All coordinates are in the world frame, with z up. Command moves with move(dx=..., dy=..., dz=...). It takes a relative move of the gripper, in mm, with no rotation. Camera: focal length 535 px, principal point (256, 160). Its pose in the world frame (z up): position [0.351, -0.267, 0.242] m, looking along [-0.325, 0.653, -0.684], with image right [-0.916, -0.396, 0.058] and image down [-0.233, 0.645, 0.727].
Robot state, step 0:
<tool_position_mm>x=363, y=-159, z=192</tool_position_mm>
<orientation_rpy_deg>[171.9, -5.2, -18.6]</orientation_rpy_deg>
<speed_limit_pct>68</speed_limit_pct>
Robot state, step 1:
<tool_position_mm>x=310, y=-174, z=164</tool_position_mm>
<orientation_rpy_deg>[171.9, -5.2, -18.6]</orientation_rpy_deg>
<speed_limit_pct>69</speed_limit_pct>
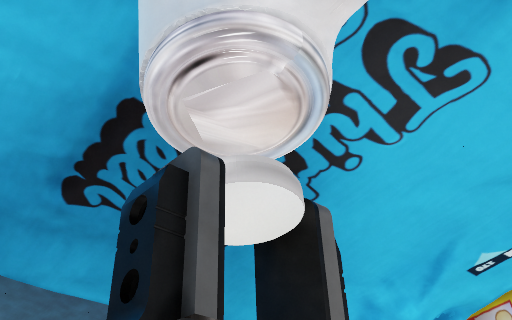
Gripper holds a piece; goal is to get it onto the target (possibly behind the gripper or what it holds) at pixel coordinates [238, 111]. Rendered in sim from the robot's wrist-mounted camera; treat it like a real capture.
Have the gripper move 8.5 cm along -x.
move(dx=-85, dy=0, dz=0)
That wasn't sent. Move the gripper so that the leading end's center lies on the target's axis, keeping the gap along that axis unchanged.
move(dx=-2, dy=3, dz=0)
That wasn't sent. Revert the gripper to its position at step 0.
move(dx=53, dy=15, dz=28)
